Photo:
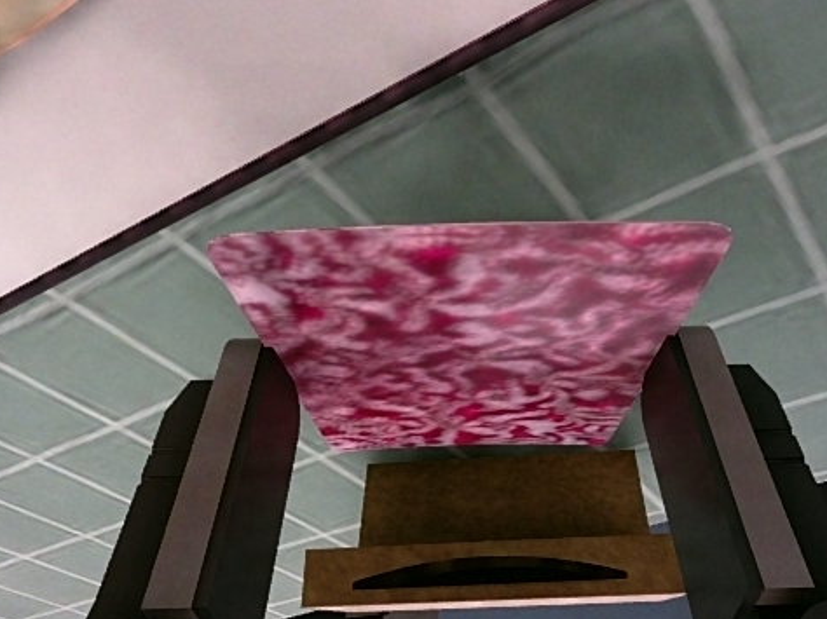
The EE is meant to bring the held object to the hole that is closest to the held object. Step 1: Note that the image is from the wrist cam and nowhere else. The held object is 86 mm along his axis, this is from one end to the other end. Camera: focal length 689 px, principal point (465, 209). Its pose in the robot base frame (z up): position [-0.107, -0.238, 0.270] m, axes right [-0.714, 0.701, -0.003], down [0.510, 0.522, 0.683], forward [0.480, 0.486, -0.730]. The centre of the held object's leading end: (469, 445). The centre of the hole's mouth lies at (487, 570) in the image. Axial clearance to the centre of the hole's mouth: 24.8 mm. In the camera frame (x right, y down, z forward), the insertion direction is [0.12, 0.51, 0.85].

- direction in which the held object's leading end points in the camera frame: [0.00, 0.55, 0.83]
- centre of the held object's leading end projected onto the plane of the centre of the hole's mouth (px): (481, 469)
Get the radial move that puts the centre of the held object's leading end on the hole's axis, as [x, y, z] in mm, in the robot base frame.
[3.2, 4.8, 20.6]
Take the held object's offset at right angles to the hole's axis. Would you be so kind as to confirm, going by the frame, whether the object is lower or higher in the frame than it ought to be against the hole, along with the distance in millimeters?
Higher, 21.4 mm
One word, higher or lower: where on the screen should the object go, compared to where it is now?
lower
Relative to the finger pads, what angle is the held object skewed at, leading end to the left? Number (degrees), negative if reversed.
0
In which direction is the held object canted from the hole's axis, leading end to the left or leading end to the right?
left
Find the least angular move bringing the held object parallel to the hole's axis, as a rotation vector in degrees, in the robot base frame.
[-1, 3, 6]
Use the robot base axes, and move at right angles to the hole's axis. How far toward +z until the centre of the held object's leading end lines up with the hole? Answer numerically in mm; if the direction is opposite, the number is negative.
20.6
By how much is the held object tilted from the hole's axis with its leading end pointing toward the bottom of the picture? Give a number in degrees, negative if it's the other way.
2
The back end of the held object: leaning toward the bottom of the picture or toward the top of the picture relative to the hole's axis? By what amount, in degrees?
up, 2°
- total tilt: 7°
